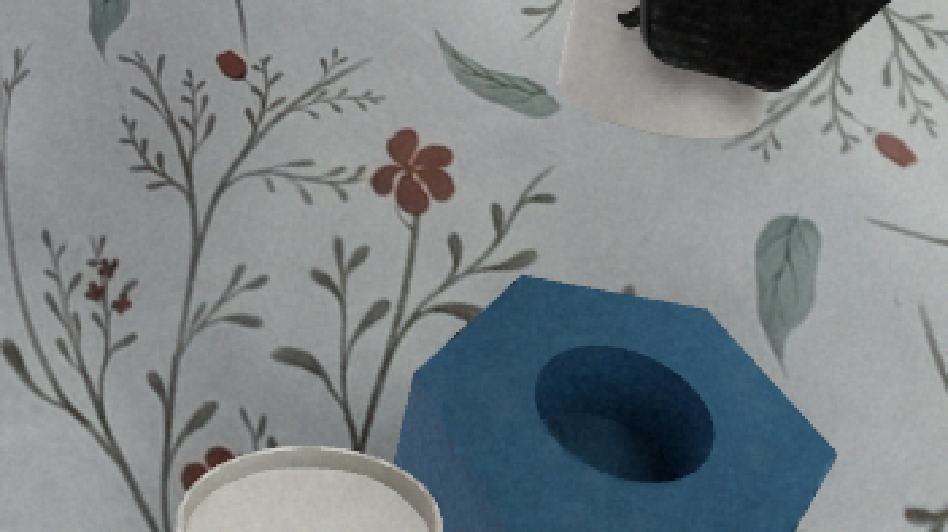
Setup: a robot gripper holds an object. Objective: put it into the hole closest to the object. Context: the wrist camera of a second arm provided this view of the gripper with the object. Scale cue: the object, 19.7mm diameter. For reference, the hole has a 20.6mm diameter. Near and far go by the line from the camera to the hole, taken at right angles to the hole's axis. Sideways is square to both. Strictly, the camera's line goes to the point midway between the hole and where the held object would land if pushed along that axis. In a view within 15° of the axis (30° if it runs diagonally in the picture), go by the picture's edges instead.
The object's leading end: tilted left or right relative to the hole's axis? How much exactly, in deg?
Right, 6 deg
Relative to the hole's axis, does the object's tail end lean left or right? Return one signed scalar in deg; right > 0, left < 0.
-6
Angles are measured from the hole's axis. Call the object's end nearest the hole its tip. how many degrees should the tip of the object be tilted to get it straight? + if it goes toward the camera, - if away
-9°
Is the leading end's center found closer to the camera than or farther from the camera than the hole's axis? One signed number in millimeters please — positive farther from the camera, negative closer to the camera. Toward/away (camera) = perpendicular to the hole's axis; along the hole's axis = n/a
3.2
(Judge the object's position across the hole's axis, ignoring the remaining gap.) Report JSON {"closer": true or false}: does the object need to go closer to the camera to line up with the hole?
{"closer": true}
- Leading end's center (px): (657, 98)
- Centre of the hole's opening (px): (623, 409)
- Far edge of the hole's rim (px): (641, 354)
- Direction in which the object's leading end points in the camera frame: [-0.07, 0.90, 0.43]
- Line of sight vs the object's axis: 71 deg
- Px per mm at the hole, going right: 9.2
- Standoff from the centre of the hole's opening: 38.2 mm
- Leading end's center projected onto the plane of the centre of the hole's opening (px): (568, 368)
